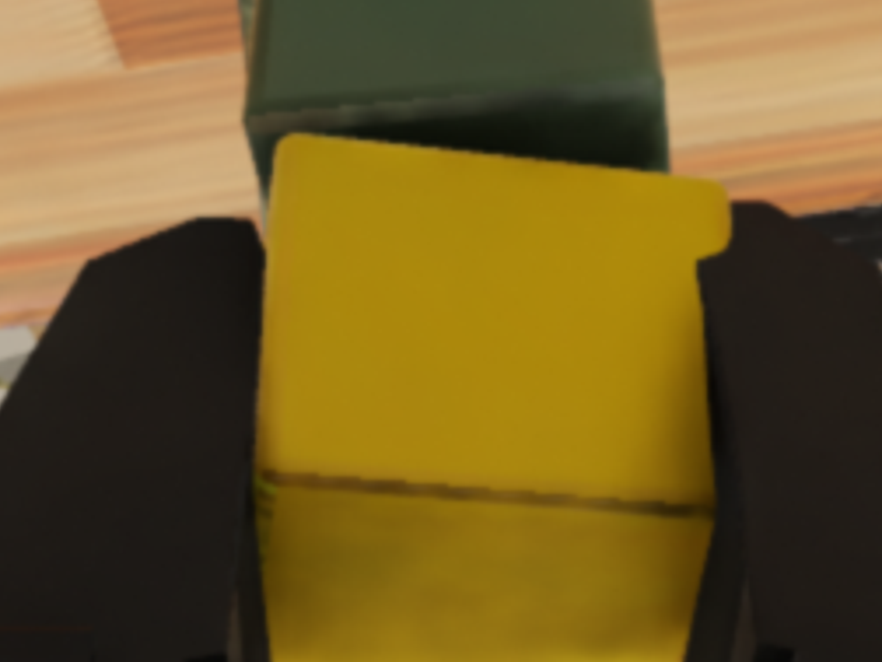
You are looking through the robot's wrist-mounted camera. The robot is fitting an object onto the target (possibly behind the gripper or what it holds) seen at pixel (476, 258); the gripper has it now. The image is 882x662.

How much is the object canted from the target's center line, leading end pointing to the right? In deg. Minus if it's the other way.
0
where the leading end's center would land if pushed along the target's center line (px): [473, 258]
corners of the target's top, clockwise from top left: [235, 118], [665, 76], [686, 379], [317, 413]
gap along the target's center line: 3.0 mm
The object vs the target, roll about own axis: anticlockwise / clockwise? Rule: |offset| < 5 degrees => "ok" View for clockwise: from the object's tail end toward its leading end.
clockwise
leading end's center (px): [473, 288]
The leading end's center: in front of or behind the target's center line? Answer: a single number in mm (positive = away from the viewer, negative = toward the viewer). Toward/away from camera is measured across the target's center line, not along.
0.0
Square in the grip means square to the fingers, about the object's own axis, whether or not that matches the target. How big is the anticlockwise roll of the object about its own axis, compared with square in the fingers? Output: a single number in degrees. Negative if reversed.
-8
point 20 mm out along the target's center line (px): [479, 476]
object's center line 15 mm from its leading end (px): [475, 468]
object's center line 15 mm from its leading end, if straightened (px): [475, 453]
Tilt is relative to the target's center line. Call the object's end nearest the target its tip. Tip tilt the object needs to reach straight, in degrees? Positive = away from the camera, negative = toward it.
+6°
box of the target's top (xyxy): [235, 76, 686, 413]
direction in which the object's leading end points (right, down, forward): [-0.03, -0.78, 0.63]
